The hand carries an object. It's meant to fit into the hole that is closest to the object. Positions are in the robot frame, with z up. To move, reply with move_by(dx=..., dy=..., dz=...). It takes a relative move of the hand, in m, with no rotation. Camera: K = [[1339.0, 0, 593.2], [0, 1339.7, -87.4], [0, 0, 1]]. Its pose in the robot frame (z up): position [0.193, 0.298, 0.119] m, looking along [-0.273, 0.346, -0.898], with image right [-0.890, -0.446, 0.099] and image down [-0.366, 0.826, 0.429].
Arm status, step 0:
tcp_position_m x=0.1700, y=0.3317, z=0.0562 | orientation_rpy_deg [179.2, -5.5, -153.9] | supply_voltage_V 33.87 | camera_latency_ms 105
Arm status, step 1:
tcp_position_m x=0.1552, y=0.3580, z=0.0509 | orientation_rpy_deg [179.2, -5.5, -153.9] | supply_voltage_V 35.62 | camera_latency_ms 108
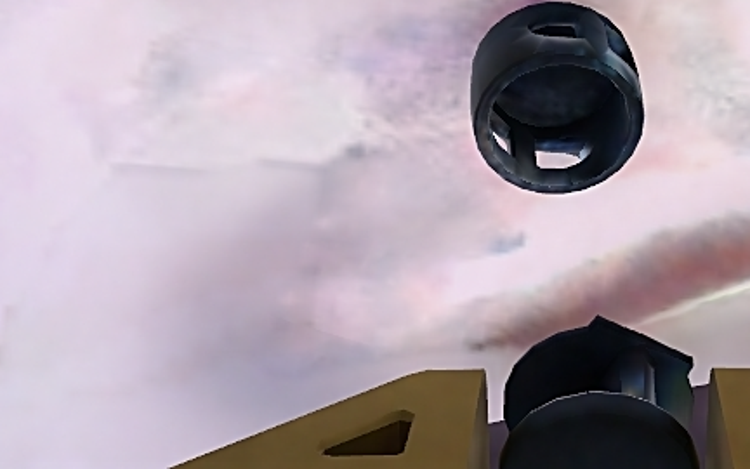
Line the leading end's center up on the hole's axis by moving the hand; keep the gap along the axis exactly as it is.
move_by(dx=-0.0008, dy=0.0015, dz=0.0000)

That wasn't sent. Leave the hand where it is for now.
move_by(dx=0.0000, dy=0.0000, dz=0.0000)

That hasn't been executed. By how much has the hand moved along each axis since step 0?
x=-0.0148, y=0.0263, z=-0.0053
